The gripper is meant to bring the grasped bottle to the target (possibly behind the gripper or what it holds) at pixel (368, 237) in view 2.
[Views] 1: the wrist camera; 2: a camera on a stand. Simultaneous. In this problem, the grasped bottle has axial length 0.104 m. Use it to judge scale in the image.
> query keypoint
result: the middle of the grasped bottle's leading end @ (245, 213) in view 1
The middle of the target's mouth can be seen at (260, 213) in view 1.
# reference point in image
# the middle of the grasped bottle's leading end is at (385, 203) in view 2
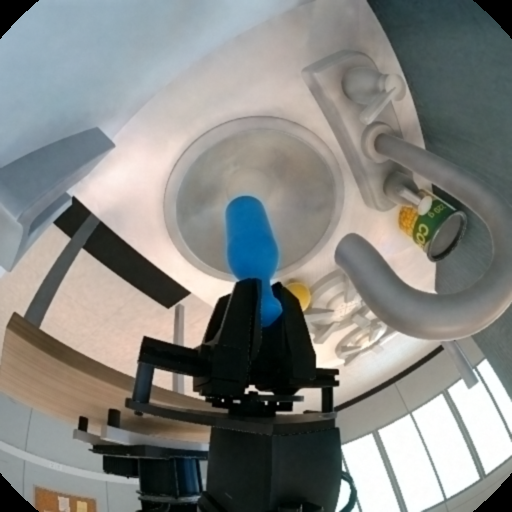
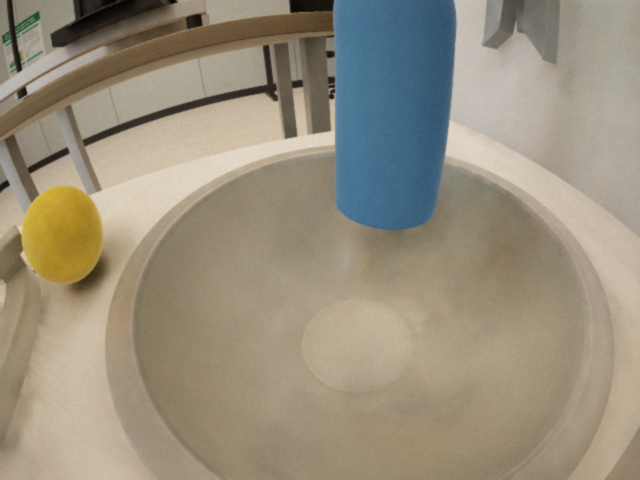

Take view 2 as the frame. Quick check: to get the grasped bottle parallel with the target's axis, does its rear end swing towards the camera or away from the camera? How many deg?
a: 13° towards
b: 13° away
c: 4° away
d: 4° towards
d

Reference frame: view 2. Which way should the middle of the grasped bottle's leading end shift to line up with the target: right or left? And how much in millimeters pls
left, 5 mm

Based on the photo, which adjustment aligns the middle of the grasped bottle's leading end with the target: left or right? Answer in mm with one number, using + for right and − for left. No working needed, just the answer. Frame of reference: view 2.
-5

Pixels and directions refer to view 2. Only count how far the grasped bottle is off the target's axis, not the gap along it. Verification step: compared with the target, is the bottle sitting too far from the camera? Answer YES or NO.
YES

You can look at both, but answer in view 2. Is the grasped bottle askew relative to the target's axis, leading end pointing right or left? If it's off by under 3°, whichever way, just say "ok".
ok

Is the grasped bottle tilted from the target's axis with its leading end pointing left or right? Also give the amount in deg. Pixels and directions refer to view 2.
left, 2°
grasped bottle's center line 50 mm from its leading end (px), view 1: (251, 248)
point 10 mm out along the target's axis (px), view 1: (262, 219)
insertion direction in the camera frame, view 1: [-0.18, -0.60, 0.78]
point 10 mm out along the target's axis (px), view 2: (369, 208)
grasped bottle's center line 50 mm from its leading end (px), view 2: (394, 38)
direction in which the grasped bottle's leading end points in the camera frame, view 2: [0.03, 0.81, 0.59]
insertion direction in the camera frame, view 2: [0.07, 0.77, 0.63]
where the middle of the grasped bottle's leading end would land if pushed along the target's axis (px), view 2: (384, 213)
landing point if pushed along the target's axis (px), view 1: (244, 211)

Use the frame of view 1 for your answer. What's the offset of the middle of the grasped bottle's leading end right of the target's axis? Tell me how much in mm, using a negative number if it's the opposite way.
-12

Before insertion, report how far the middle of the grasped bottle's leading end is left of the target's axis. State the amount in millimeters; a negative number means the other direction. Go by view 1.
12

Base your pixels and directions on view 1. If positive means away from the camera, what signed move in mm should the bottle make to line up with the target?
+8 mm

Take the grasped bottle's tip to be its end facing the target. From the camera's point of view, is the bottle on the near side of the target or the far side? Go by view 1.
The near side.
